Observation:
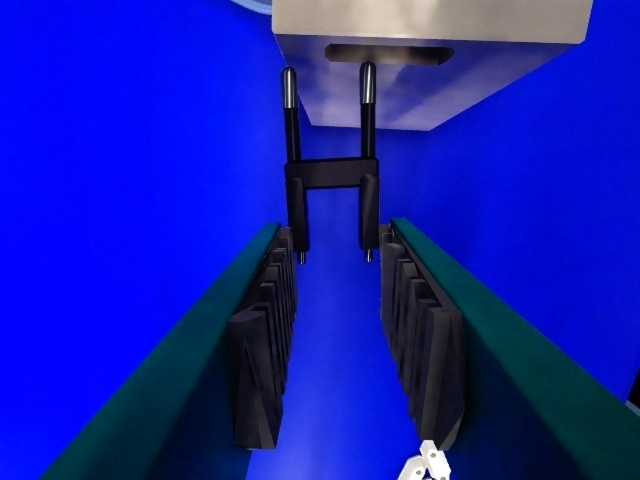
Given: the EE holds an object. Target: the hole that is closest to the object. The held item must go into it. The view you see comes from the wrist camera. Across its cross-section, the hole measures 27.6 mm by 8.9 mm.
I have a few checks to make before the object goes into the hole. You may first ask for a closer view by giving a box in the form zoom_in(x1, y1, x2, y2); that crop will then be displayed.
zoom_in(200, 0, 570, 370)
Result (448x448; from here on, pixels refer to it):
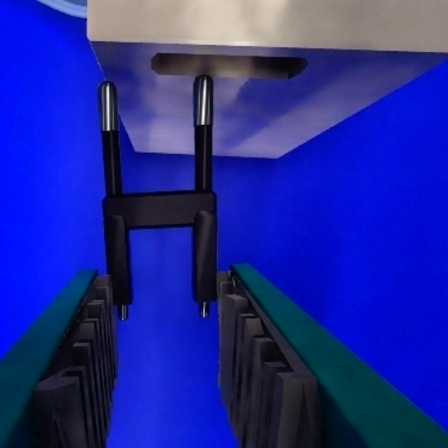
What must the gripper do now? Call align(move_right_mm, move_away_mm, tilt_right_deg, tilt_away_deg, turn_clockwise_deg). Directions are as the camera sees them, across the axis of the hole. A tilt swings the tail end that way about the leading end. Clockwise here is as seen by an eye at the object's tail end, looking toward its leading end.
align(13.3, -2.9, -6, -5, -1)
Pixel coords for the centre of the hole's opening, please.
(226,66)
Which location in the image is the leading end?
(154,78)
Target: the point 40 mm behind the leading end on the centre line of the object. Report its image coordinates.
(162,278)
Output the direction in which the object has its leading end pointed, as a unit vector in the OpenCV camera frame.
[-0.05, -0.96, -0.27]
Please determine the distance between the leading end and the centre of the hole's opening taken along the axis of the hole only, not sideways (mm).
1 mm
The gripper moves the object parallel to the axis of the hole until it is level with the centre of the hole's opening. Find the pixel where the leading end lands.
(154,72)
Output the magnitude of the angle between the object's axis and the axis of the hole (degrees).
7.7°
